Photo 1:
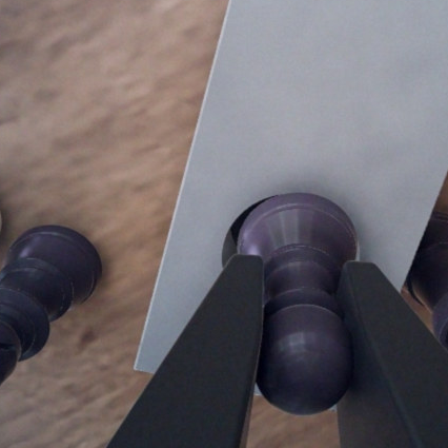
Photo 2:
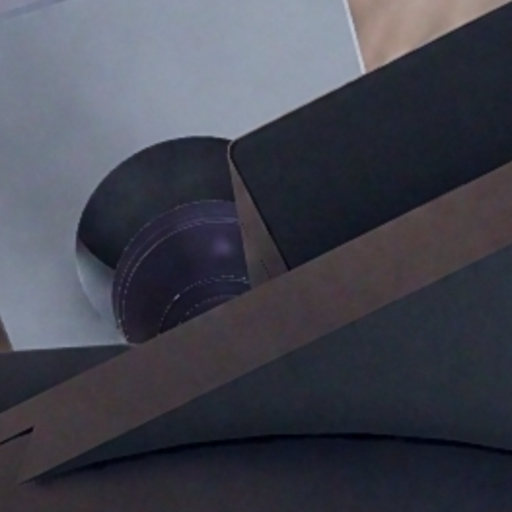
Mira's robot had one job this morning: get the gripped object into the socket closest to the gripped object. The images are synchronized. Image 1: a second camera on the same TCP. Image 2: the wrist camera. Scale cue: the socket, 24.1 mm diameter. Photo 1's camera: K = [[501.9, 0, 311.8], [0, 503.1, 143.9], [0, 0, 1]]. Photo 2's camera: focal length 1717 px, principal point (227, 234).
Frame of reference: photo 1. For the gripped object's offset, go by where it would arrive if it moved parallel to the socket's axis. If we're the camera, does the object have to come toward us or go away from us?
away from us

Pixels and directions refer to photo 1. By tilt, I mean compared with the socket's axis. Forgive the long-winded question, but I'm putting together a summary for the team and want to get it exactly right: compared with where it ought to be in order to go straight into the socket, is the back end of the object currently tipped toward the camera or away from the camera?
Away

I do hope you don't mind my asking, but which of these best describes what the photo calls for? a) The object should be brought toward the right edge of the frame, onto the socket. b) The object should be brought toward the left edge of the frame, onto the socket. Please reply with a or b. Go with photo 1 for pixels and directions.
b
